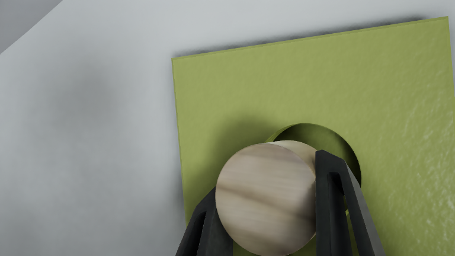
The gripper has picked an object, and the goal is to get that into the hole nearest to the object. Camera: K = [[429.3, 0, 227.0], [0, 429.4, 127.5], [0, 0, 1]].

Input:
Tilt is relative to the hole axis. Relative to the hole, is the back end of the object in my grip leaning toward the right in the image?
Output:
No
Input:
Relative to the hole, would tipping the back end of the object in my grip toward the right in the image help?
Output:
Yes
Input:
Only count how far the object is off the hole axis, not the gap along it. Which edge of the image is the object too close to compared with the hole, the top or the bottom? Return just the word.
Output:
bottom
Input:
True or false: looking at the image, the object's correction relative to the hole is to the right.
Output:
True
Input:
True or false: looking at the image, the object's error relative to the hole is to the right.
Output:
False
